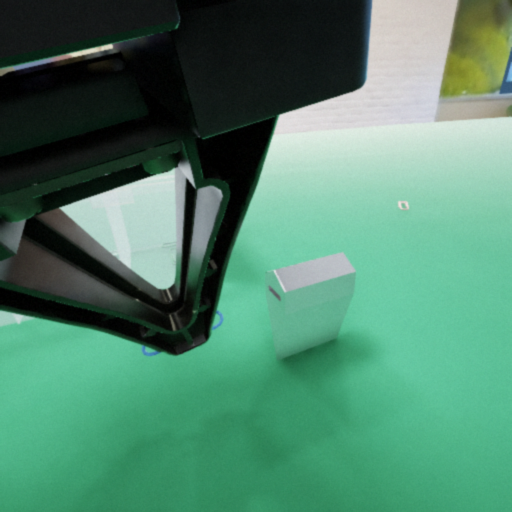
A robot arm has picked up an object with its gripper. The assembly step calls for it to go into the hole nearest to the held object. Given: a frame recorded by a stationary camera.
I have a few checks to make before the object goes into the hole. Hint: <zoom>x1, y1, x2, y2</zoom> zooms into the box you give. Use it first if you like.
<zoom>200, 240, 310, 350</zoom>
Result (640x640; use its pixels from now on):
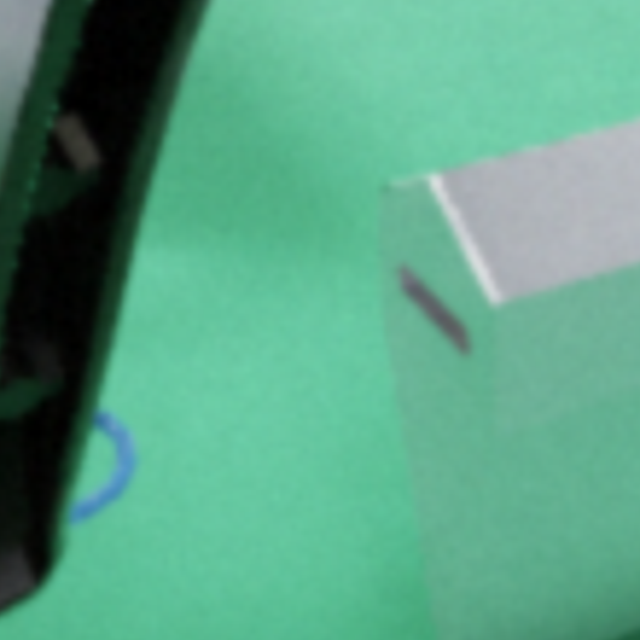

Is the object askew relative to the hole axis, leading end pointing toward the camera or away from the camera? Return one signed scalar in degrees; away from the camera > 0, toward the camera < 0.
-5

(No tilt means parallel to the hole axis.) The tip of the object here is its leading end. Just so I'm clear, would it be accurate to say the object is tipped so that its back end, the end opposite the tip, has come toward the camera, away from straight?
No

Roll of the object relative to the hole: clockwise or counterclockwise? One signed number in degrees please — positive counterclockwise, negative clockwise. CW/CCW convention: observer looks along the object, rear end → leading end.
-12

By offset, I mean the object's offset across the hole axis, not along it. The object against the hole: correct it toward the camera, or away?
toward the camera

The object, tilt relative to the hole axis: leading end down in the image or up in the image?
up

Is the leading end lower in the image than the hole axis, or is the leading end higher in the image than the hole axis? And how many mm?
lower, 2.3 mm

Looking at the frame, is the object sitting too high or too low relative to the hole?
Too low

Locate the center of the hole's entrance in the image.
(432, 307)

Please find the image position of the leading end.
(133, 435)

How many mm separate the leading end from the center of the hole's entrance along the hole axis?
19.5 mm

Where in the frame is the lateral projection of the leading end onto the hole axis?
(134, 394)

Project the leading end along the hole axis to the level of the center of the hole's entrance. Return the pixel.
(424, 348)
